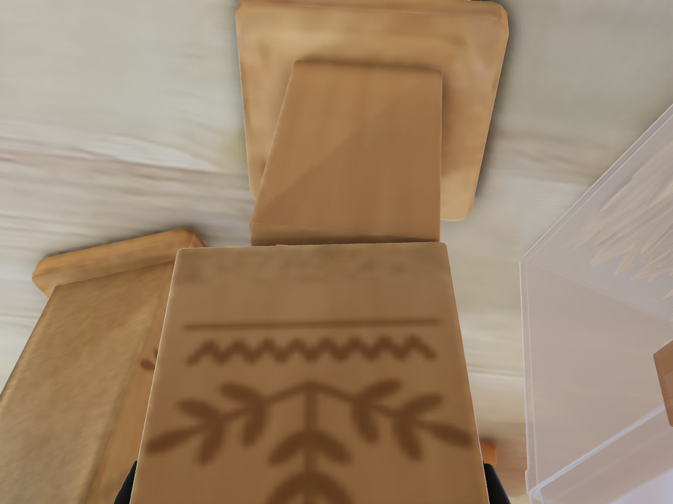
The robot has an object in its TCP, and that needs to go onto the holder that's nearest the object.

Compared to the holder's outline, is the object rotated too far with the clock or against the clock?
against
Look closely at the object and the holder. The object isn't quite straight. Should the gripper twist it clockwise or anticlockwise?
clockwise
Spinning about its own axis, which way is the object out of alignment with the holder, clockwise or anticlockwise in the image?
It's out anticlockwise.
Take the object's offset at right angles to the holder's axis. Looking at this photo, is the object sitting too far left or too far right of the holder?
It's sitting too far left.
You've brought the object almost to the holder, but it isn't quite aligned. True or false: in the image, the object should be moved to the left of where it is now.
False
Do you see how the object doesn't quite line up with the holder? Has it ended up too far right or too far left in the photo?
It's ended up too far left.
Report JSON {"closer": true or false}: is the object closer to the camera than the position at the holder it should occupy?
{"closer": false}
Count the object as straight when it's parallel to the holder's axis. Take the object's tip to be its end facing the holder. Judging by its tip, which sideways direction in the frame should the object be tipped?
Right
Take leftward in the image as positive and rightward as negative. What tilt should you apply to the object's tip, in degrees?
-7°
